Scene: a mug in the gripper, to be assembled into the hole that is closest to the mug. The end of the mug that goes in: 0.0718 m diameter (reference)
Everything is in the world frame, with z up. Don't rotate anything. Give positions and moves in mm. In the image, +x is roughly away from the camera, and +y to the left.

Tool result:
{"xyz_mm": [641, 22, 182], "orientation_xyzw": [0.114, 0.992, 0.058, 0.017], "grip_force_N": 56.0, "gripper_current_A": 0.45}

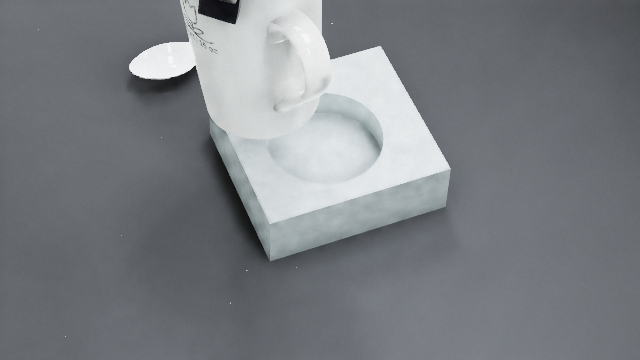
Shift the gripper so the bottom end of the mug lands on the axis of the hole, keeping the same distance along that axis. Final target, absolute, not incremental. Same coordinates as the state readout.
[641, -16, 182]
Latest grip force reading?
56.0 N
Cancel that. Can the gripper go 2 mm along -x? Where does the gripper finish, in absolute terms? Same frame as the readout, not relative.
[639, 22, 182]
